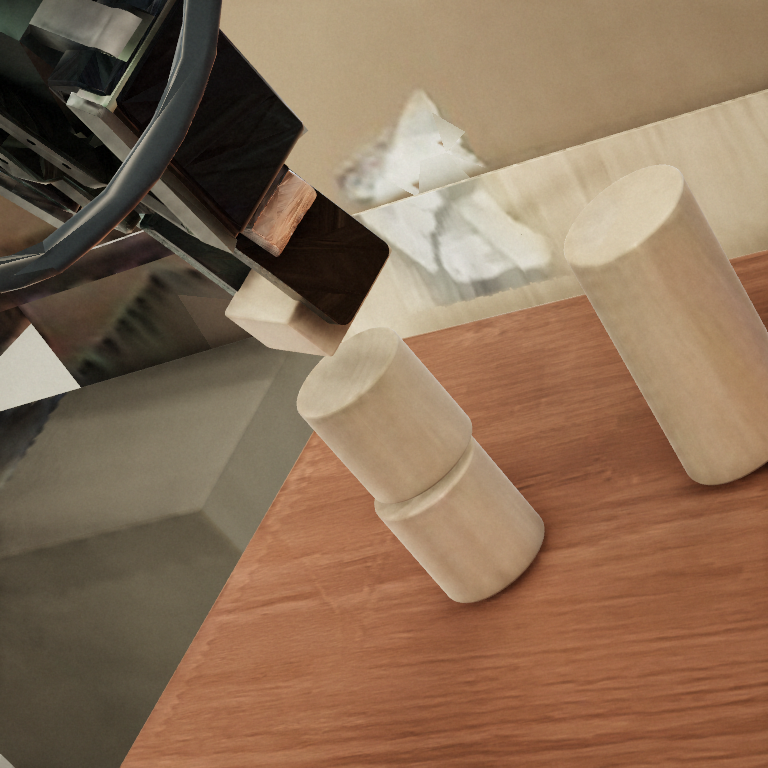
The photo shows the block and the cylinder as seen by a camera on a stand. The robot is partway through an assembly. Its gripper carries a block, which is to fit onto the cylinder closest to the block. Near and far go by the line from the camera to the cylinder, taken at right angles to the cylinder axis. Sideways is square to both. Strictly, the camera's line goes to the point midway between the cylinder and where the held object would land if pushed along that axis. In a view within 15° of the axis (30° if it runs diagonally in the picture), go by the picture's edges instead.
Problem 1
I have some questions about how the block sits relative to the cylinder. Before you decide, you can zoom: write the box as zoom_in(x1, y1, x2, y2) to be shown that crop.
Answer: zoom_in(170, 180, 460, 470)
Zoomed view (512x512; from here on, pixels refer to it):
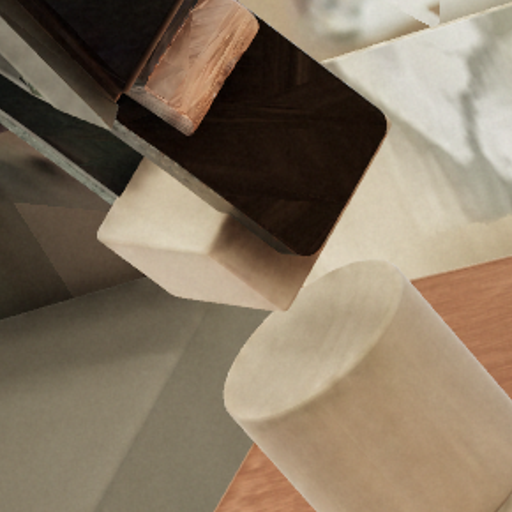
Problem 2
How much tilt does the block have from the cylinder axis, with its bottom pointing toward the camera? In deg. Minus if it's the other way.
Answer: -3.6
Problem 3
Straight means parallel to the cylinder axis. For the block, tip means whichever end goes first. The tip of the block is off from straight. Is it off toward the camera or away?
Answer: away
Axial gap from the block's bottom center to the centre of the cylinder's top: 15.3 mm
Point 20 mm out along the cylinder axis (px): [216, 229]
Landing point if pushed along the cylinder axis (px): [355, 291]
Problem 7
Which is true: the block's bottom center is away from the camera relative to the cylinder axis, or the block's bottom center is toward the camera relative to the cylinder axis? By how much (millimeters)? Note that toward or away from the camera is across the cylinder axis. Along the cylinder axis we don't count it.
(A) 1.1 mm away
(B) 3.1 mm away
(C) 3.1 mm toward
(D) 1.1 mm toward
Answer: A
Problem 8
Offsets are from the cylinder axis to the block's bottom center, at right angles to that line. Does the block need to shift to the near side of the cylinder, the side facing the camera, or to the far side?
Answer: near
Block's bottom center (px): [284, 209]
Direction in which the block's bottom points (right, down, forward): [0.71, 0.52, 0.48]
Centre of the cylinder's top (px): [310, 336]
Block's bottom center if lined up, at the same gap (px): [238, 254]
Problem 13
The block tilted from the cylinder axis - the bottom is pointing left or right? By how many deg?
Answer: 11.1° right
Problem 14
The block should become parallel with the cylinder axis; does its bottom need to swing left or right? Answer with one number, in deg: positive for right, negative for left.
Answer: -11.1
